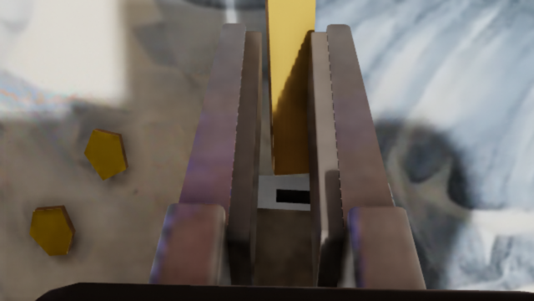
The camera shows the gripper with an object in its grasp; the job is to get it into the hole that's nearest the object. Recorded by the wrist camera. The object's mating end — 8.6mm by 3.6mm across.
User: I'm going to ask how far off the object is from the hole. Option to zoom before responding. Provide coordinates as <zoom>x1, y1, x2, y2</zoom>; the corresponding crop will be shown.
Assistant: <zoom>160, 20, 430, 290</zoom>
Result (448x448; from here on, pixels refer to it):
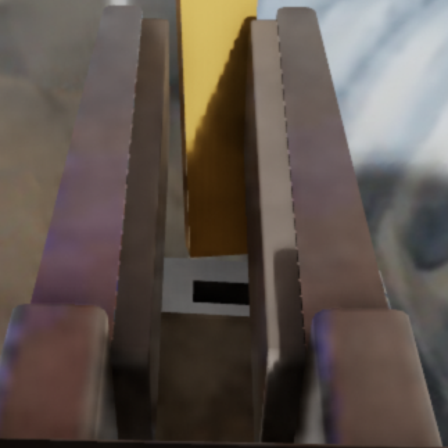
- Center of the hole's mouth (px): [231, 293]
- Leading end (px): [217, 250]
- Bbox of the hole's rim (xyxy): [192, 280, 270, 306]
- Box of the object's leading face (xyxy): [185, 241, 249, 260]
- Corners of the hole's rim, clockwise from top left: [193, 280], [268, 284], [270, 306], [192, 302]
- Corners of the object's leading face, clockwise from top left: [185, 247], [243, 241], [249, 254], [190, 260]
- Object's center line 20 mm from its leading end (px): [217, 106]
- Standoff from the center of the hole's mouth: 9 mm
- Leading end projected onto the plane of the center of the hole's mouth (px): [213, 304]

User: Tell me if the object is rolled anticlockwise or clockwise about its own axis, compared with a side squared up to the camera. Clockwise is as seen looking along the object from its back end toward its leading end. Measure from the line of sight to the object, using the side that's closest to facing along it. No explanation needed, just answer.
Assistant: Anticlockwise

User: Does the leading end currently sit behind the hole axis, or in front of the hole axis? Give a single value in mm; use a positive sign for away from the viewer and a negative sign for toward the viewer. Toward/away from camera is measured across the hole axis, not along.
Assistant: -3

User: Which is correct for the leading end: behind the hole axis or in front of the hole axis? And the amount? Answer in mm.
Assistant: In front, 3 mm

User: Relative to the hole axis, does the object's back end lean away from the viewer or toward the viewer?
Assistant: Away

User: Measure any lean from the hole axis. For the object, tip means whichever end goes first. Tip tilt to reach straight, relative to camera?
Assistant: 2° away from the camera.

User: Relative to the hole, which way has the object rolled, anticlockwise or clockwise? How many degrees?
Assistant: Anticlockwise, 12 degrees

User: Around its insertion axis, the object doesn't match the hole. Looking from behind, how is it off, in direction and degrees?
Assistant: Counter-clockwise by 12°

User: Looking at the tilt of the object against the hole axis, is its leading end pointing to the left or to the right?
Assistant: Right

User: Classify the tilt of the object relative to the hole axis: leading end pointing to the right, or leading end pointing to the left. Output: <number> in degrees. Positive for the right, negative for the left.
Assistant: 4

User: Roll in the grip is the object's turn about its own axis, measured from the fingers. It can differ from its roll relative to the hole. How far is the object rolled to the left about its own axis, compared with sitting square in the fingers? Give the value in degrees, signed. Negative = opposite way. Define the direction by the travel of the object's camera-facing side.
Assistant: -11

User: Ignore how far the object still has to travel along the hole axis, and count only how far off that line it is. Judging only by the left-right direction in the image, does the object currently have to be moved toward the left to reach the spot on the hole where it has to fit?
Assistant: No
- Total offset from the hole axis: 4 mm
